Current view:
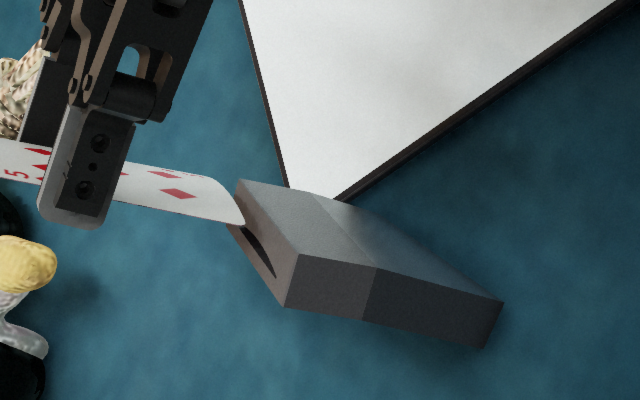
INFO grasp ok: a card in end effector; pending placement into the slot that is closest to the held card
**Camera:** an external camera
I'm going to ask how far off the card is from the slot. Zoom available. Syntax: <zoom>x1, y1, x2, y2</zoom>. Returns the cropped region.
<zoom>0, 10, 380, 390</zoom>
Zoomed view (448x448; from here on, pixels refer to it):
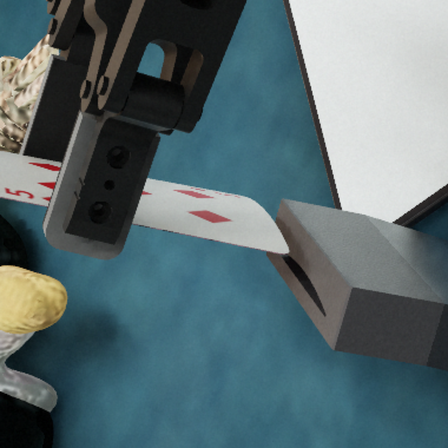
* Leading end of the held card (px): (269, 221)
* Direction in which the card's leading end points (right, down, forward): [0.92, 0.18, 0.36]
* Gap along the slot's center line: 6.9 mm
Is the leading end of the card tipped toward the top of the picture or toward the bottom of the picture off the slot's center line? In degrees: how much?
0 degrees
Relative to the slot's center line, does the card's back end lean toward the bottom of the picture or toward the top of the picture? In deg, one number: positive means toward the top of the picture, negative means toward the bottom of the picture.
0
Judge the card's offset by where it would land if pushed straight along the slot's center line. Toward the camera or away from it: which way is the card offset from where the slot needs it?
Away
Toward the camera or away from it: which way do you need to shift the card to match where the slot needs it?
Toward
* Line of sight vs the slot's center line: 72 degrees
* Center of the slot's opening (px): (302, 276)
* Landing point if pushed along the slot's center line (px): (291, 225)
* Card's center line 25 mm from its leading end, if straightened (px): (189, 205)
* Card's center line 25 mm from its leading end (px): (189, 205)
